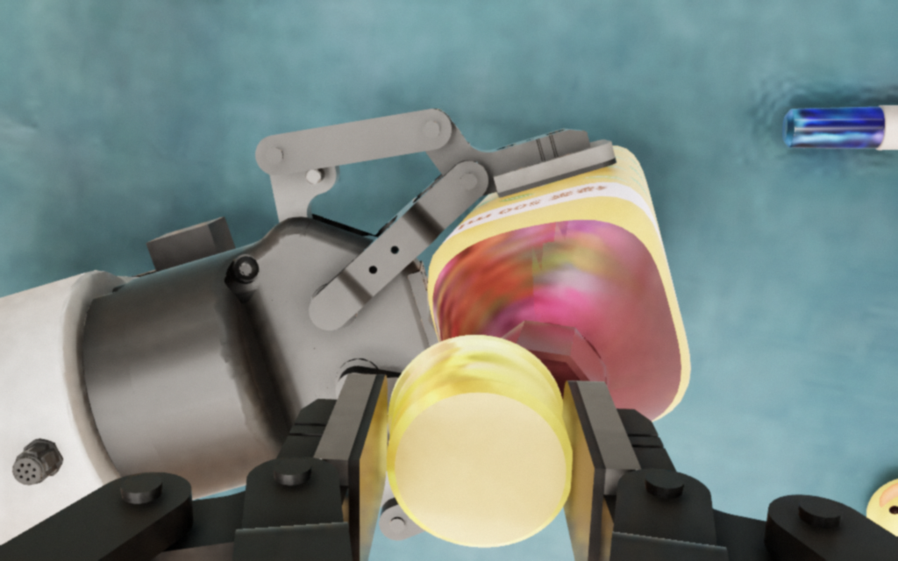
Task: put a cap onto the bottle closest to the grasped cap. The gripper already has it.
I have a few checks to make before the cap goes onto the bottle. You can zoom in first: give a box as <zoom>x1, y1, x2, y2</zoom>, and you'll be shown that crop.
<zoom>250, 121, 690, 561</zoom>
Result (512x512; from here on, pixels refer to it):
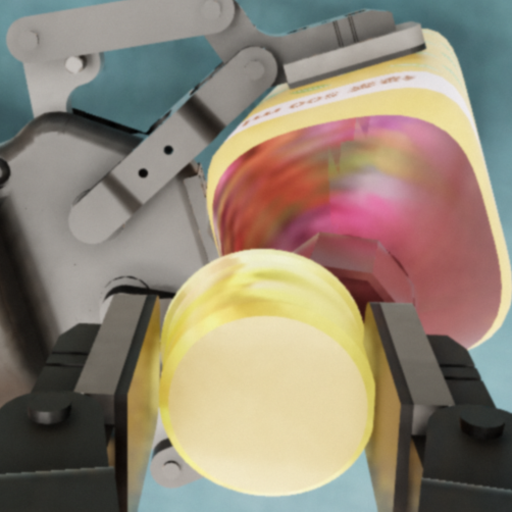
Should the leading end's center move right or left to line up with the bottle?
right
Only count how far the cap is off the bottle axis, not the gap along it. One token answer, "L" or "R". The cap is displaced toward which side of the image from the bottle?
L
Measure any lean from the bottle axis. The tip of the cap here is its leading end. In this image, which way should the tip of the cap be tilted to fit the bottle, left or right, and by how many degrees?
Right, 9 degrees
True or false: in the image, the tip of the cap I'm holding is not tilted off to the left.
False
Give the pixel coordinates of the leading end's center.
[263, 342]
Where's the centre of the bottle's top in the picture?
[330, 340]
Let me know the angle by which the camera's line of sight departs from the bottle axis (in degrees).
23°
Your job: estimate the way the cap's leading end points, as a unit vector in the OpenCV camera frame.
[0.02, -0.25, 0.97]
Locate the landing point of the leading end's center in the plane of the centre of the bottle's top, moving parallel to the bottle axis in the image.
[268, 328]
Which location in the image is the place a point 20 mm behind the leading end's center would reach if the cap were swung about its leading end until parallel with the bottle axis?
[241, 396]
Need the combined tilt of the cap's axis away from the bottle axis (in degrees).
9°
